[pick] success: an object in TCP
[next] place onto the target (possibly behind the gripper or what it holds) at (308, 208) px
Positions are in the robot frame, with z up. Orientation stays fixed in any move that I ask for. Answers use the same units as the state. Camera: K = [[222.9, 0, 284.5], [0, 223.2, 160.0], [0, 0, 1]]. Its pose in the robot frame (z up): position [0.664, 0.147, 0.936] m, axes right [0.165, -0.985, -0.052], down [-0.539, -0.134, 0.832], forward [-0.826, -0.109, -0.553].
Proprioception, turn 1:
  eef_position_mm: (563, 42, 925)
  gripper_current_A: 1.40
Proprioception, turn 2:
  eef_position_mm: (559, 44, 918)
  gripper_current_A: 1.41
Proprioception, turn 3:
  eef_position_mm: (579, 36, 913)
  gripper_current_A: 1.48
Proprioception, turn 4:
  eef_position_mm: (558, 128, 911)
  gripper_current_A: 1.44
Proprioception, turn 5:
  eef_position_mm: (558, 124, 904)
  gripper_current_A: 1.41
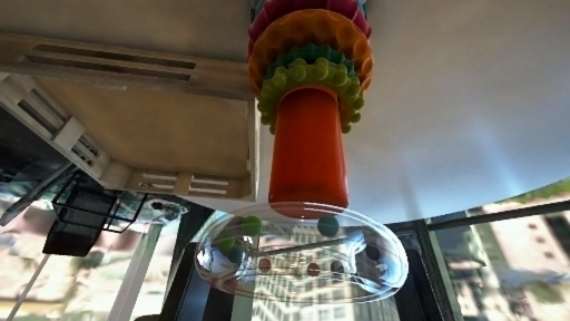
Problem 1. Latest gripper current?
1.41 A
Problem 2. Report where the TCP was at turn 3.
(579, 36, 913)
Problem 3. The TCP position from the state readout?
(558, 124, 904)
